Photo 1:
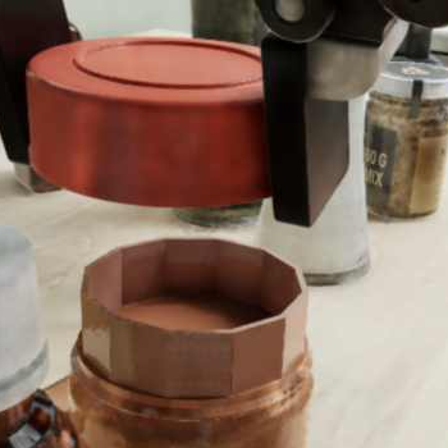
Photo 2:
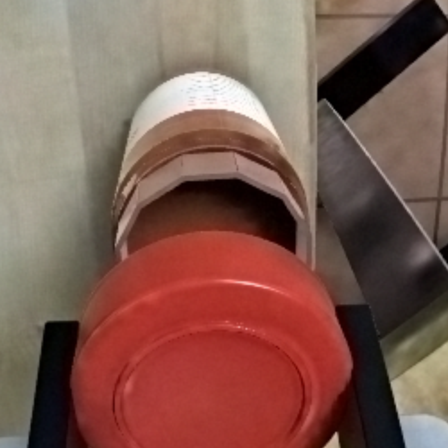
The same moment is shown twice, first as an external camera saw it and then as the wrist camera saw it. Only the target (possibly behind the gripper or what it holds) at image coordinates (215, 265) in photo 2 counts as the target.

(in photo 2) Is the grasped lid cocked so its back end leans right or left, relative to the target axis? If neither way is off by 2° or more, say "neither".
neither
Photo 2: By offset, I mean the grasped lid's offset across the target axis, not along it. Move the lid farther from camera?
No
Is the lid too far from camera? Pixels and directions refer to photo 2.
Yes
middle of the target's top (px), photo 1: [196, 279]
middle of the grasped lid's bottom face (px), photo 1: [173, 158]
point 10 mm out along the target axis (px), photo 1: [196, 236]
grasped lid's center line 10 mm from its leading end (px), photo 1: [174, 109]
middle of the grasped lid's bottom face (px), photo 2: [208, 347]
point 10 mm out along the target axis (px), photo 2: [217, 286]
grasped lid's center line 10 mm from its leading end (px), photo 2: [210, 377]
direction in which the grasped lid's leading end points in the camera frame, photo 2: [0.02, -0.45, 0.89]
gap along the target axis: 28.0 mm
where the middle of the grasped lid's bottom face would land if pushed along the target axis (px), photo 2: [203, 282]
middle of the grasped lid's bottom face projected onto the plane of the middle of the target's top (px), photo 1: [173, 283]
